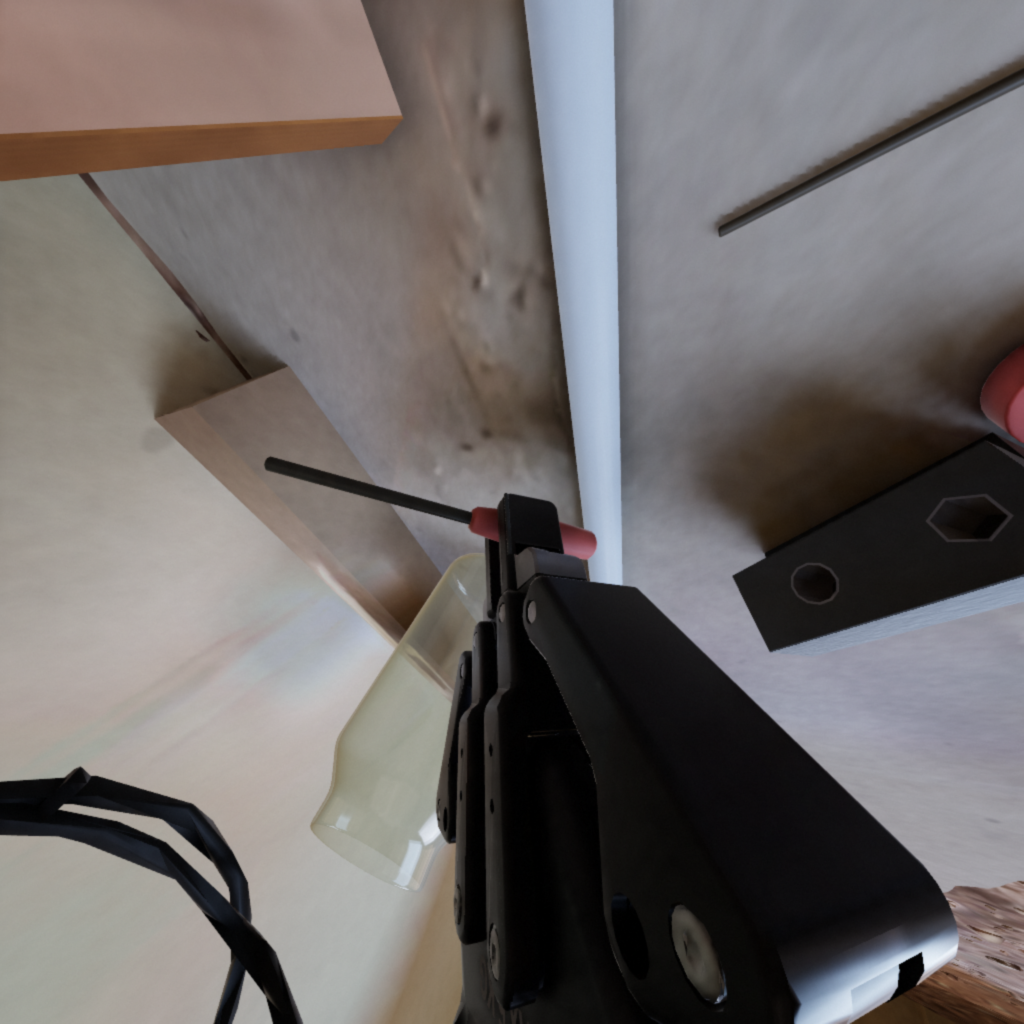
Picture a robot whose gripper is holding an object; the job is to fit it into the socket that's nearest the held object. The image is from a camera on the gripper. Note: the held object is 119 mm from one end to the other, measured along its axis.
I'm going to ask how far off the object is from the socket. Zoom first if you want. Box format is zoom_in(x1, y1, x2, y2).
zoom_in(470, 360, 870, 760)
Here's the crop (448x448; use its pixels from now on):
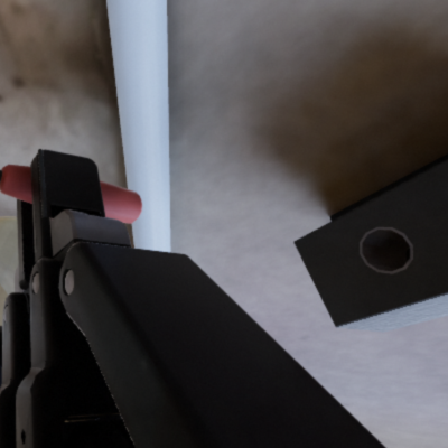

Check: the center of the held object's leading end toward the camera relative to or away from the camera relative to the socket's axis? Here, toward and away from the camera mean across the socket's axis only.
Away

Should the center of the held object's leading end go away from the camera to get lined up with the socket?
No

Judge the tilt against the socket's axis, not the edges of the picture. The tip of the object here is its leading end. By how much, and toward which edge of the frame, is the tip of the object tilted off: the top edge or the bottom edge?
3° toward the bottom edge

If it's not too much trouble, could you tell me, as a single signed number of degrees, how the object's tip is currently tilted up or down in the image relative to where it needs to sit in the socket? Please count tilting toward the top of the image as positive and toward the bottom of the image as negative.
-3°

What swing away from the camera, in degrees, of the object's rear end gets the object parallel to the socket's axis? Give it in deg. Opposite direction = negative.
-1
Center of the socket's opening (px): [384, 249]
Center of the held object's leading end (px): [136, 209]
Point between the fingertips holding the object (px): [55, 175]
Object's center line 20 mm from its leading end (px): [87, 196]
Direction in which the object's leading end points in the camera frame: [0.93, 0.25, 0.26]
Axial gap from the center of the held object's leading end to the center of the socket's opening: 115.1 mm
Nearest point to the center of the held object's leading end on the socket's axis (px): [154, 205]
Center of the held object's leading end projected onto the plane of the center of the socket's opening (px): [355, 249]
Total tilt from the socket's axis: 3°
